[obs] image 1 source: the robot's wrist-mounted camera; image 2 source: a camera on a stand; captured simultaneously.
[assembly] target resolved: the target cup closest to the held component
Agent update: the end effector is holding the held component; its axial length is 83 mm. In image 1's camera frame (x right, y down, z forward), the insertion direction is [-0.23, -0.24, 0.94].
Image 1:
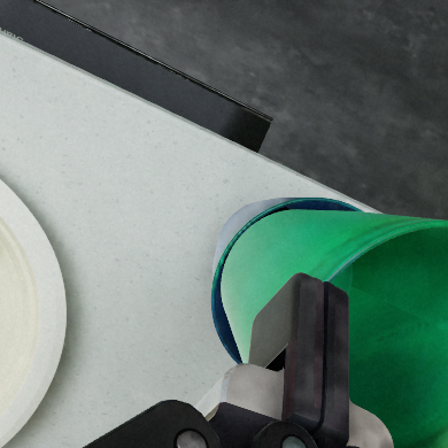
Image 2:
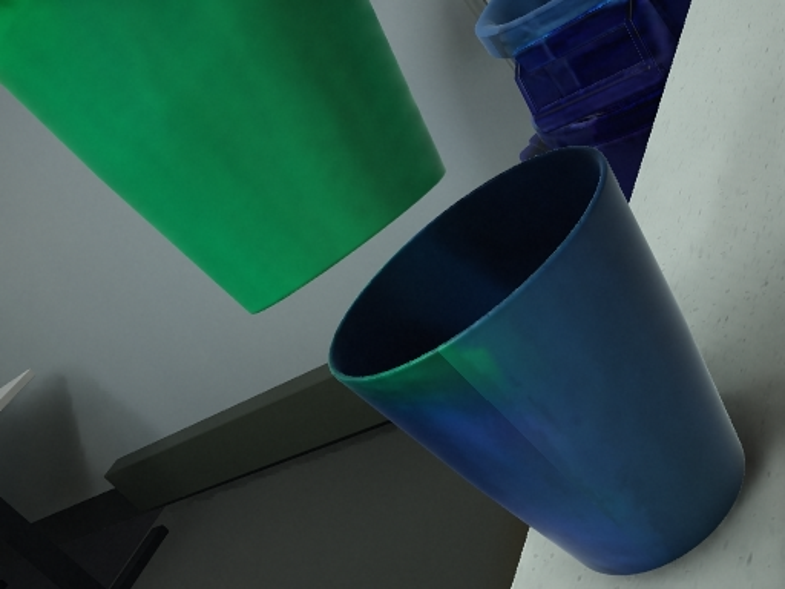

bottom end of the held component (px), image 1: (289, 279)
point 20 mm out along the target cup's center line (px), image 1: (325, 312)
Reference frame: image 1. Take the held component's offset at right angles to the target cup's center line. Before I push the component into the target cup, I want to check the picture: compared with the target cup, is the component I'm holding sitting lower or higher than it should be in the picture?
higher
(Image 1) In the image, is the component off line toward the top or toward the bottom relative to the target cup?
Toward the top
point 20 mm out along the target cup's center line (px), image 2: (404, 191)
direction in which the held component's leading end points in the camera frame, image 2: [0.58, 0.80, 0.15]
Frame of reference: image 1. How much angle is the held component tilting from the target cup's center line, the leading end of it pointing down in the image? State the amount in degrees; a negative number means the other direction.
-2
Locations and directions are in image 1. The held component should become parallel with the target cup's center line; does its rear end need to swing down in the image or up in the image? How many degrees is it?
2° up
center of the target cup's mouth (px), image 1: (310, 296)
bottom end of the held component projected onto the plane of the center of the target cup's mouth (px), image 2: (412, 315)
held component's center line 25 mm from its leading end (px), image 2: (277, 145)
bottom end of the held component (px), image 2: (348, 242)
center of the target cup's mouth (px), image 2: (458, 256)
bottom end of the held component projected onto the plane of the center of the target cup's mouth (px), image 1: (275, 264)
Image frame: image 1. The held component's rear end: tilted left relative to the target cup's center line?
no
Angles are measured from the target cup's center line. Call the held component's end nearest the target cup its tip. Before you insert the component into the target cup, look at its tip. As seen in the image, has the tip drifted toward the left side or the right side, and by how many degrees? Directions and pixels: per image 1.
The left side, 9 degrees
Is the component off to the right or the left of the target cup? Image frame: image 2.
It's off to the left.
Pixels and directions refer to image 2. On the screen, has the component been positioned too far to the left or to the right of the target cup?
It has been positioned too far to the left.
